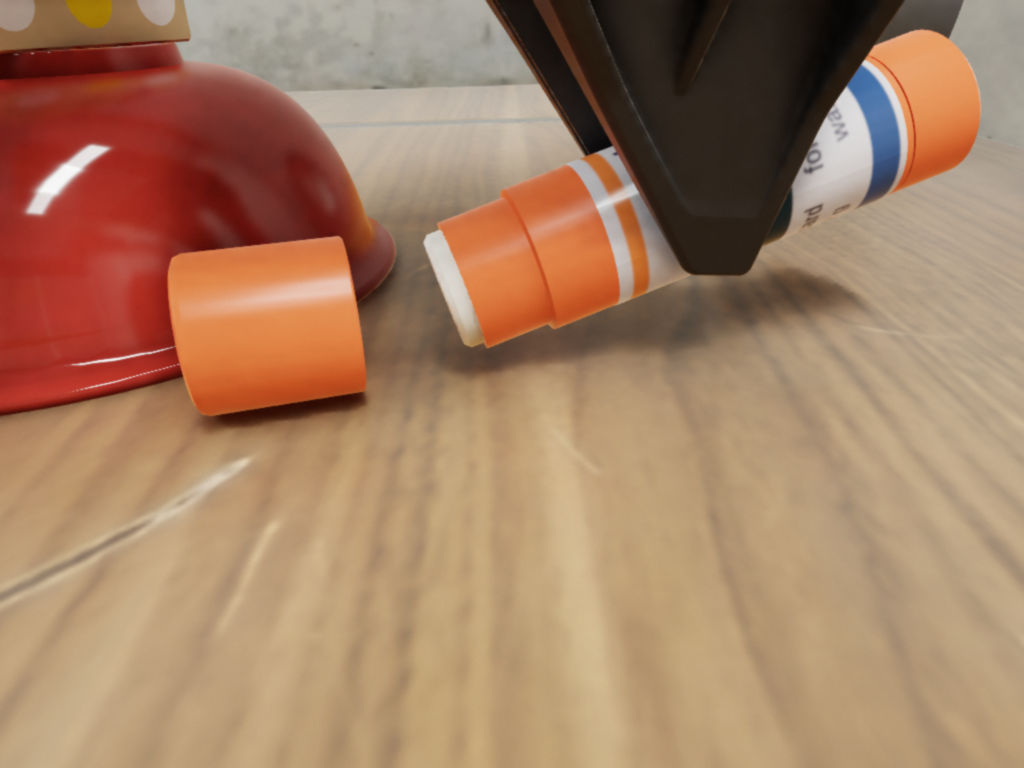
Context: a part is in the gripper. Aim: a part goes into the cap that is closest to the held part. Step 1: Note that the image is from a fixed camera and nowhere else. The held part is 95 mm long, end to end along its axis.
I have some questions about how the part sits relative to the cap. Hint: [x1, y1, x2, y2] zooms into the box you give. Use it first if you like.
[240, 0, 720, 480]
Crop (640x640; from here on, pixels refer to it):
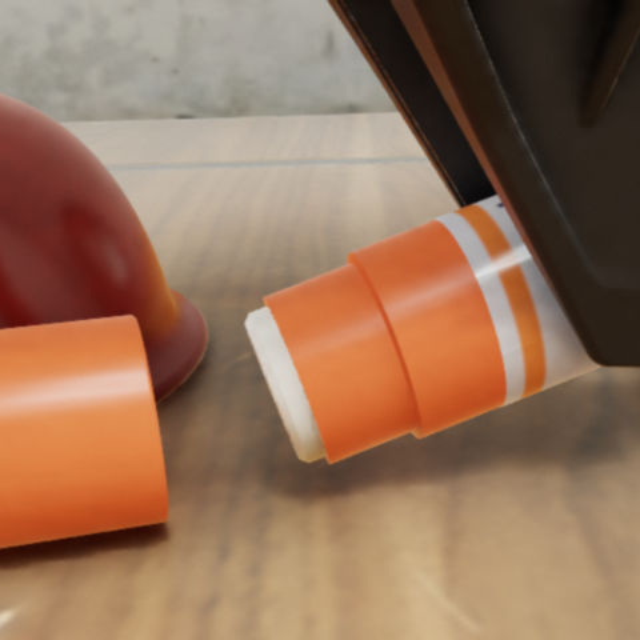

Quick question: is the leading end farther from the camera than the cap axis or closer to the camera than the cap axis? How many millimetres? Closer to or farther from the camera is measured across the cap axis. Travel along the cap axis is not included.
Unclear from this view: somewhere between 8.0 mm closer and 3.0 mm farther. I'd look again from closer, or from another side.
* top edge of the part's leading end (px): (241, 316)
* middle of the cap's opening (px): (150, 419)
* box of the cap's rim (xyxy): [134, 324, 167, 511]
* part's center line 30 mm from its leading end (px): (481, 309)
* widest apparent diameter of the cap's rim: 189 px
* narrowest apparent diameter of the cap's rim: 13 px

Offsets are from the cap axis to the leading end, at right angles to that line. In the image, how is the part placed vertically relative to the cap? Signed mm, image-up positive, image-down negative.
+1.4 mm

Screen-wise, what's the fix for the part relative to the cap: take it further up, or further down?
Take it further down on the screen.
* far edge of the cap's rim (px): (144, 419)
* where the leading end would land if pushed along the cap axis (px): (147, 408)
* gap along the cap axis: 16.1 mm

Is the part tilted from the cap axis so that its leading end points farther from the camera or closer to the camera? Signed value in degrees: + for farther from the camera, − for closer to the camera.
+10
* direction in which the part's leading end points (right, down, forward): [-0.93, 0.37, -0.06]
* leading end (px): (271, 391)
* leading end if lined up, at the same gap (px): (275, 402)
